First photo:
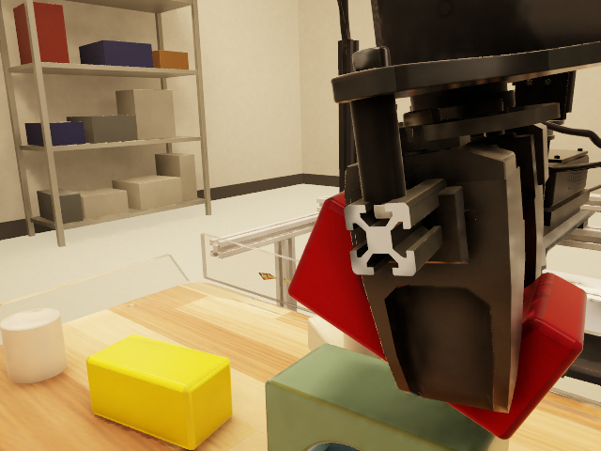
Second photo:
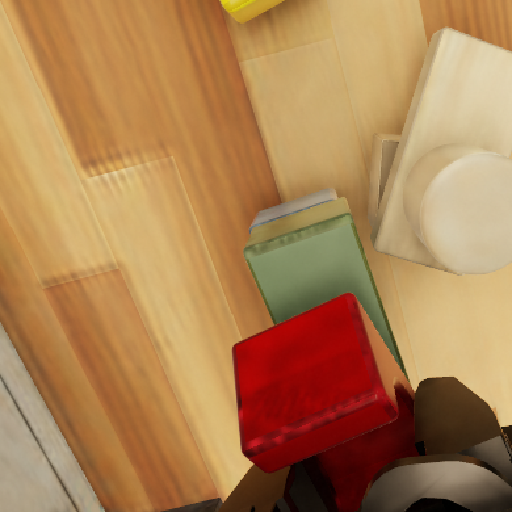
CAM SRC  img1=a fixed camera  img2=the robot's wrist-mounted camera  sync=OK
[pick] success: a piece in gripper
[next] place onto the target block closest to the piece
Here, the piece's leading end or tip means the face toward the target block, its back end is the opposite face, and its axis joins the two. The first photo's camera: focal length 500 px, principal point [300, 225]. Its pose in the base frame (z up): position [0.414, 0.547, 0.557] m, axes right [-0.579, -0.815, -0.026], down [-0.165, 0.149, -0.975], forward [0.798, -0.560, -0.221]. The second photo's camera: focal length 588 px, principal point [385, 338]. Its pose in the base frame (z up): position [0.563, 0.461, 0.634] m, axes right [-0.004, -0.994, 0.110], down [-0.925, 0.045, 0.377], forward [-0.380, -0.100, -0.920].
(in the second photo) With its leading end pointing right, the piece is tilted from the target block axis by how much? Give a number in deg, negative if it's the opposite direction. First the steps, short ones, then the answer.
Leading end at [344, 386]
20 mm back along its center line: [360, 452]
If it were straight, that would be at [348, 426]
The difference has a component of 10.3 px right
At about 4.45 px/mm, that's 10.3 / 4.45 = 2.3 mm
Its back end leans asin(2.3 / 20) = 7° that way, so its leading end points left
=> -7
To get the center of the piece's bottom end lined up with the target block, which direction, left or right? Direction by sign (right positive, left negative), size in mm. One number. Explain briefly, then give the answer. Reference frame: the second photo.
Leading end at [344, 386], target block at [336, 335]
Gap along the axis ≈ 17.2 mm
Pushed straight on, it lands at [341, 358]
Its miss has a component of 3.0 px right
Scale that way ≈ 3.62 px/mm
Offset = 3.0 / 3.62 = 0.8 mm
=> -0.8
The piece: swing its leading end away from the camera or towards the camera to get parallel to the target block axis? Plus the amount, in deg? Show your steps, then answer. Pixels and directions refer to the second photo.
Leading end at [344, 386]
20 mm back along its center line: [360, 452]
If it were straight, that would be at [348, 426]
The difference has a component of 31.6 px away from the camera
At about 3.81 px/mm, that's 31.6 / 3.81 = 8.3 mm
Its back end leans asin(8.3 / 20) = 25° that way, so its leading end points towards the camera
=> 25 degrees away
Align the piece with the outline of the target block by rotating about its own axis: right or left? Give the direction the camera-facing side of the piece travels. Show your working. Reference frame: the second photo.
Across its leading end, its midline runs from [291, 409] to [397, 362]
Matched to the target block, that would run from [288, 405] to [399, 366]
So it's rolled about 7° left
=> Right
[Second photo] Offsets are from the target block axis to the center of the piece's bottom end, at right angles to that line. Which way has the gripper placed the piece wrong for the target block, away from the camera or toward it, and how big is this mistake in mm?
Away from the camera, 7.0 mm.
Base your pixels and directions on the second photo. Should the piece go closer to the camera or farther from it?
Closer
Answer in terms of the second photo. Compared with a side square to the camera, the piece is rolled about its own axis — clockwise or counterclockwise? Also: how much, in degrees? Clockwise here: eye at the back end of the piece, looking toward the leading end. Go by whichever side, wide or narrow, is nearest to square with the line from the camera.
15 degrees counterclockwise
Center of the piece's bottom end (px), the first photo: [405, 336]
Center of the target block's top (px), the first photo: [382, 387]
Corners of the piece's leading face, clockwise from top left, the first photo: [283, 295], [335, 259], [523, 376], [505, 447]
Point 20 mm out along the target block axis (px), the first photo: [383, 319]
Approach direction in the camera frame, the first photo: [0.03, 0.97, 0.22]
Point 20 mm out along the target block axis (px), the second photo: [339, 365]
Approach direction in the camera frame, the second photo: [-0.11, -0.38, 0.92]
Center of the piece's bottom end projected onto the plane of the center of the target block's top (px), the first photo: [404, 397]
